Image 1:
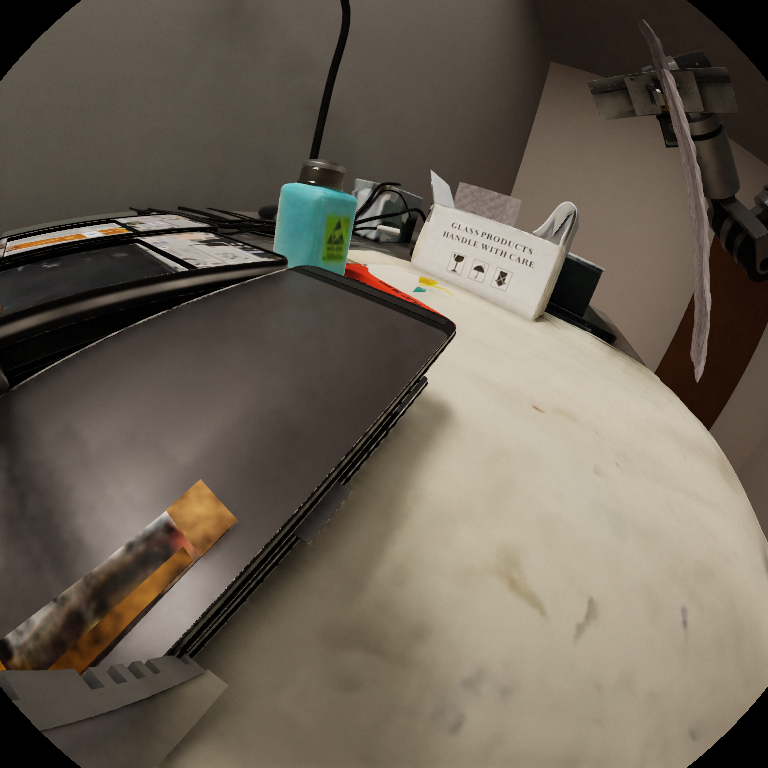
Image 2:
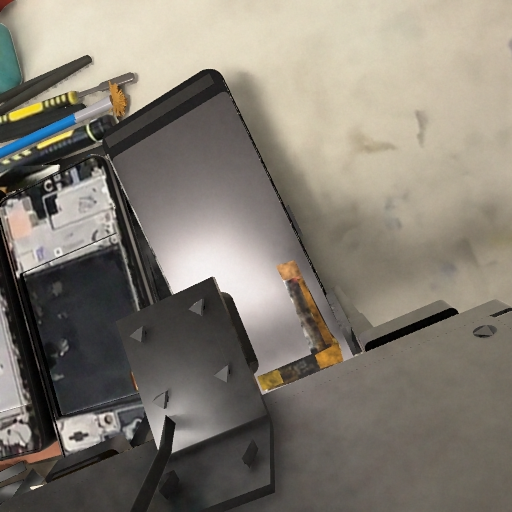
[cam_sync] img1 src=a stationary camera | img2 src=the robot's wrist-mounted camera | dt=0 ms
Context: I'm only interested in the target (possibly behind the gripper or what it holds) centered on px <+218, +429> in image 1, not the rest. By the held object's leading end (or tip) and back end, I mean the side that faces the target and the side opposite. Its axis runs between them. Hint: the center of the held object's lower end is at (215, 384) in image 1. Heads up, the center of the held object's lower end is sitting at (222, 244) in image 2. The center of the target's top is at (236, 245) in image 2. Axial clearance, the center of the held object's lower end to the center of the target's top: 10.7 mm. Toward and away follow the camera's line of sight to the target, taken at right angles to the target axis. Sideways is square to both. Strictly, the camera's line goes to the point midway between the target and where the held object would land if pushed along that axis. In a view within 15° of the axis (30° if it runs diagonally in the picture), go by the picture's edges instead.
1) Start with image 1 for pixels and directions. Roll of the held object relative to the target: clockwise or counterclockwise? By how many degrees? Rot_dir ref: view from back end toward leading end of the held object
1° clockwise

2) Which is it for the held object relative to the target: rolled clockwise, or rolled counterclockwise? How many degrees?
1° clockwise

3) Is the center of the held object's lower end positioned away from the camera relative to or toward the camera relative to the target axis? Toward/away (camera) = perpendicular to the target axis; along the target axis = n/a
away

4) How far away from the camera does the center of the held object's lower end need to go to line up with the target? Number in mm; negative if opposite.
-4

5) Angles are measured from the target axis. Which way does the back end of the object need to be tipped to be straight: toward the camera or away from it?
The back end needs to be tipped away from the camera.

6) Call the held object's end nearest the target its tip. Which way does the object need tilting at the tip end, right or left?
Left
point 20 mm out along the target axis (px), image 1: (217, 355)
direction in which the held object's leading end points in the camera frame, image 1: [-0.22, 0.79, 0.58]
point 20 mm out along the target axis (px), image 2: (223, 244)
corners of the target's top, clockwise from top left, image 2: (133, 159), (236, 95), (358, 348), (235, 397)
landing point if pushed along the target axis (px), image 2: (229, 245)
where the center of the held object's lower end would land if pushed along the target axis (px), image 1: (216, 420)
